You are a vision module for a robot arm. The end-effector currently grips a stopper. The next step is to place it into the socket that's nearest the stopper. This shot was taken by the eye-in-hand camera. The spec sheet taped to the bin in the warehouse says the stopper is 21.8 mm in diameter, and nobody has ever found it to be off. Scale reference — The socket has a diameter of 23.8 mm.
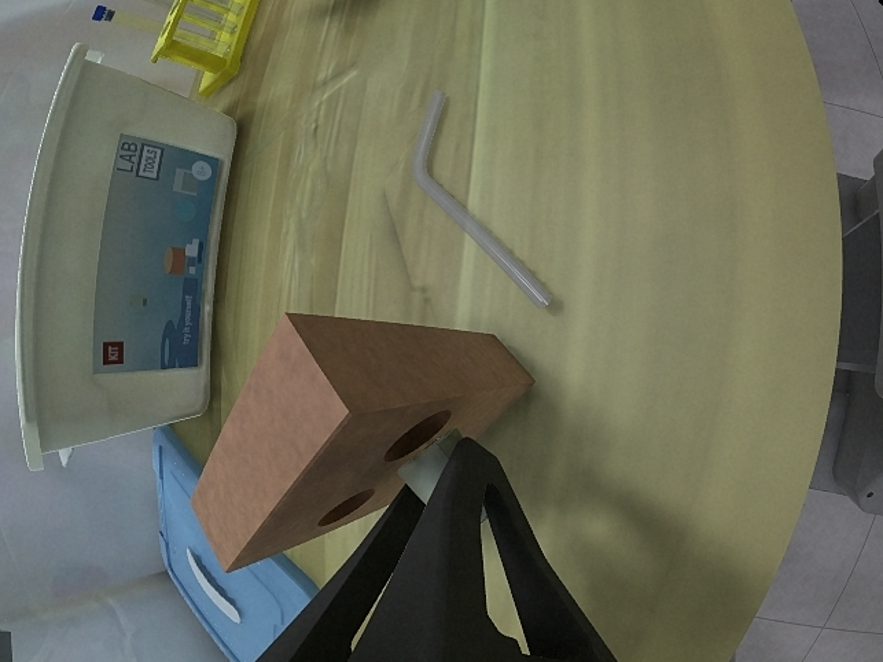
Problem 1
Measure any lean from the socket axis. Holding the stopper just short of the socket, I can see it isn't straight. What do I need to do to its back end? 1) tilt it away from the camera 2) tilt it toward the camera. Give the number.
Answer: 2

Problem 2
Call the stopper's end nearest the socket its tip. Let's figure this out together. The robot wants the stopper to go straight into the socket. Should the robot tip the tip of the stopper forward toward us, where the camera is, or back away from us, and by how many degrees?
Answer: Back away from us, 14 degrees.

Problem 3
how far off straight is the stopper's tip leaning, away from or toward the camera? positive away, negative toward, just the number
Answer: -14°
